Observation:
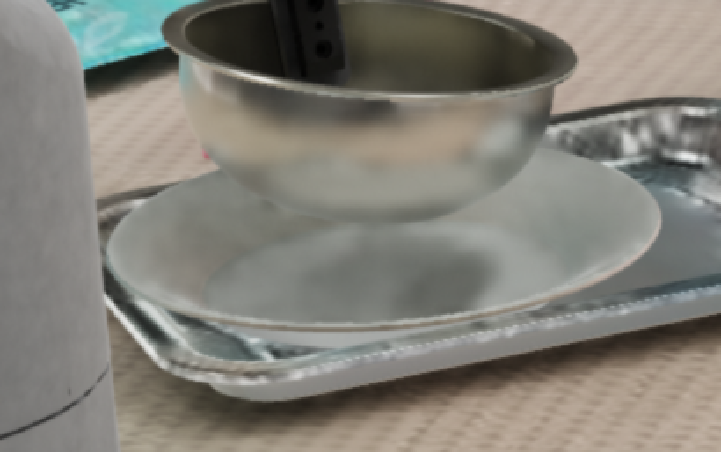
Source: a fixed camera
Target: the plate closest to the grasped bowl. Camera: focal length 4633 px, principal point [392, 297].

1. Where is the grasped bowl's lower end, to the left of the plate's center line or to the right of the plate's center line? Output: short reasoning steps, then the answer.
Lower end at [357, 196], plate at [381, 227]
Gap along the axis ≈ 10.5 mm
Pushed straight in, it lands at [359, 226]
Its miss has a component of 21.7 px left
Scale that way ≈ 3.03 px/mm
Offset = 21.7 / 3.03 = 7.2 mm
So: Left
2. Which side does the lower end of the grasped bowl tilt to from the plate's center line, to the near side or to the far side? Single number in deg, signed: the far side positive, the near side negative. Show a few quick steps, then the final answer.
If it were straight, the grasped bowl would be seen about 71° from end-on
It's seen about 74° from end-on
Its rear end leans 74 - 71 = 3° to the far side, so its lower end points to the near side
So: -3
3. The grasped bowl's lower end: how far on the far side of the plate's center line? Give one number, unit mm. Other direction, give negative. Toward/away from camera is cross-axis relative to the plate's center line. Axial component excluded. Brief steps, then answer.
Lower end at [357, 196], plate at [381, 227]
Gap along the axis ≈ 10.5 mm
Pushed straight in, it lands at [359, 226]
Its miss has a component of 2.3 px to the far side
Scale that way ≈ 1.0 px/mm
Offset = 2.3 / 1.0 = 2.3 mm
So: 2.3
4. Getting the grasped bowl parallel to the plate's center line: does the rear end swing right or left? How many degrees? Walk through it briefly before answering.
Lower end at [357, 196]
50 mm back along its center line: [369, 49]
If it were straight, that would be at [346, 51]
The difference has a component of 23.0 px right
At about 3.07 px/mm, that's 23.0 / 3.07 = 7.5 mm
Its rear end leans asin(7.5 / 50) = 9° that way, so its lower end points left
So: Left, 9 degrees
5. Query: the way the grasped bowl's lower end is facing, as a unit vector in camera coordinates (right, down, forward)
[-0.08, 0.95, 0.29]
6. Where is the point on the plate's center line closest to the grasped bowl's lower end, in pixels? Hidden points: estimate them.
[379, 197]
